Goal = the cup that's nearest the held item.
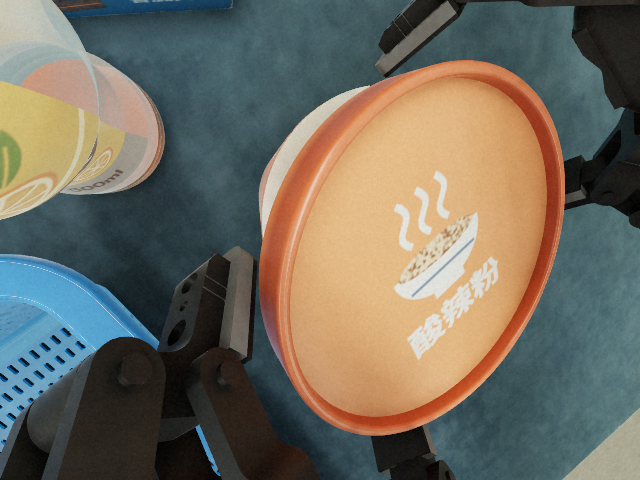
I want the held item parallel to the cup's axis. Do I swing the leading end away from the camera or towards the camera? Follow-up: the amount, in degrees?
14 degrees away
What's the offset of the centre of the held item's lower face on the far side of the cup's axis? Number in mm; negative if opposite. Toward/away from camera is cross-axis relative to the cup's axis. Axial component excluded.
-1.2
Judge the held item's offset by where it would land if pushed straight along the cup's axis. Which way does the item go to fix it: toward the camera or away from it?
Away from the camera, 1.2 mm.
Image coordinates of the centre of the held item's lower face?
(417, 254)
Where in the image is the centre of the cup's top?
(388, 218)
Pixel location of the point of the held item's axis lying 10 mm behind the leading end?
(438, 264)
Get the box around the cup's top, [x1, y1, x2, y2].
[261, 83, 492, 334]
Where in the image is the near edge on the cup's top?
(269, 172)
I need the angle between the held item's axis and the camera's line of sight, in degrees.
49
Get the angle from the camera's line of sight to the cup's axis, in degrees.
28
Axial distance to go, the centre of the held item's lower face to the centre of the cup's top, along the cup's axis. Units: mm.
32.0 mm
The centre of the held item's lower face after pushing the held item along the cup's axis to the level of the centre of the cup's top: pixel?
(378, 237)
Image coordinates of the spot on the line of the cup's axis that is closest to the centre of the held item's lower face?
(429, 231)
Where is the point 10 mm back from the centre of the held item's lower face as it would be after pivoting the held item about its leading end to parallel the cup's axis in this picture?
(433, 262)
